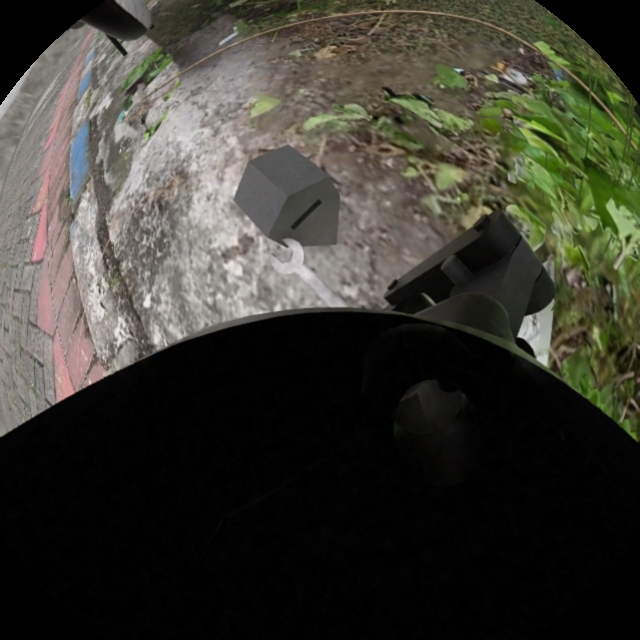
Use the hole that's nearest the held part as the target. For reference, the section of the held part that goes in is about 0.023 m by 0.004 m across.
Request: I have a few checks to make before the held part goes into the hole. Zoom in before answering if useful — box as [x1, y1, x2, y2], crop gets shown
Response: [190, 170, 380, 360]
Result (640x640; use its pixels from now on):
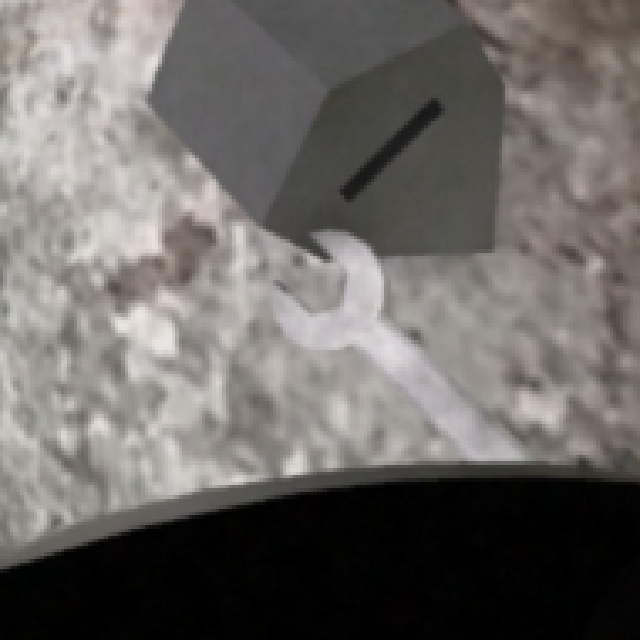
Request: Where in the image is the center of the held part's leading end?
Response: x=293, y=257
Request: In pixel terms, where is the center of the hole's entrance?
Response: x=391, y=150
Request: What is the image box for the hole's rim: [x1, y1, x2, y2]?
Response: [335, 95, 445, 203]
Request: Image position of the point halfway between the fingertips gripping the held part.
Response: x=581, y=548
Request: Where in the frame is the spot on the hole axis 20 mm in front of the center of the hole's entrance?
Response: x=462, y=220
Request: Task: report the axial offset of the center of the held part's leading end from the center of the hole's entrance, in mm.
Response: 1 mm
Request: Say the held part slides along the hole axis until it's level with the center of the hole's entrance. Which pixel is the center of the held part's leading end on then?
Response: x=290, y=253
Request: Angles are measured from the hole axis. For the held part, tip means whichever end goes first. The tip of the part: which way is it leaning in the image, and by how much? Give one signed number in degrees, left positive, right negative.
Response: 4°
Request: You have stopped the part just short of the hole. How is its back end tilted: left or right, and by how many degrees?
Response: Right, 4°
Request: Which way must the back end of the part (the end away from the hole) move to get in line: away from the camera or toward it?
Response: Toward it
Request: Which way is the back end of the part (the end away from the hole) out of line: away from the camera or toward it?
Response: Away from the camera
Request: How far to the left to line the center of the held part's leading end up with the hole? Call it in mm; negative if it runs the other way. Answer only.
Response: -27
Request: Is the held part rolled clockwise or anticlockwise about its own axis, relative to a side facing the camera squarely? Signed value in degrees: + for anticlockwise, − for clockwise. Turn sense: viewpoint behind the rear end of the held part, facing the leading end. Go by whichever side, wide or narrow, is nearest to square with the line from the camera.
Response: 12
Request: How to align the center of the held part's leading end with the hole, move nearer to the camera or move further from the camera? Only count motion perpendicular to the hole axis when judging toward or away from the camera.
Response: Nearer
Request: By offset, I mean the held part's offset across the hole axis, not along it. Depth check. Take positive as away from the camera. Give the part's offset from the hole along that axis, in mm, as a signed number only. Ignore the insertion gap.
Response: +3
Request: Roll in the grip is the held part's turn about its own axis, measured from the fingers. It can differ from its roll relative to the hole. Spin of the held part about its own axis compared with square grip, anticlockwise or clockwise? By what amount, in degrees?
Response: 0°
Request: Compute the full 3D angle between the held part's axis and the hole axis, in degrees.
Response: 5°
